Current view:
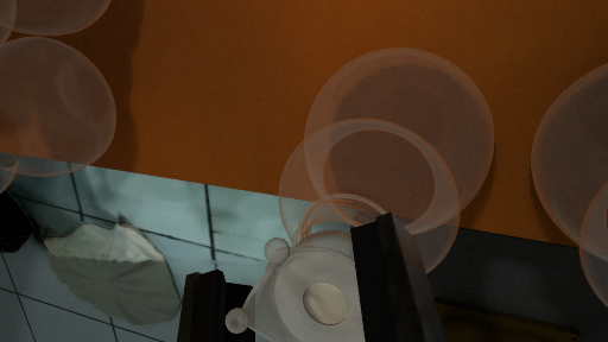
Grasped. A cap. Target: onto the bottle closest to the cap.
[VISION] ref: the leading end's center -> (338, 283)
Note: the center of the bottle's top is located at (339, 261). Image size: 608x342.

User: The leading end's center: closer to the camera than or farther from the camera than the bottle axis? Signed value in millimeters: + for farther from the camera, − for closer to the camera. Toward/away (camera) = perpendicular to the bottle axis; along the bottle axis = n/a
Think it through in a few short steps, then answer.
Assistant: Leading end at (338, 283), bottle at (339, 261)
Gap along the axis ≈ 8.1 mm
Pushed straight on, it lands at (344, 268)
Its miss has a component of 4.2 px farther from the camera
Scale that way ≈ 2.12 px/mm
Offset = 4.2 / 2.12 = 2.0 mm
Answer: 2.0
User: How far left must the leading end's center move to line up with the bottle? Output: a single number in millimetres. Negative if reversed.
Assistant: 2.9
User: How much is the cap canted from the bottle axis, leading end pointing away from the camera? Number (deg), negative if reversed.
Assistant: 14
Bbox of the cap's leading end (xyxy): [286, 229, 395, 334]
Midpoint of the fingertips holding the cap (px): (297, 255)
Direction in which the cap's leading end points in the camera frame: [0.34, -0.20, 0.92]
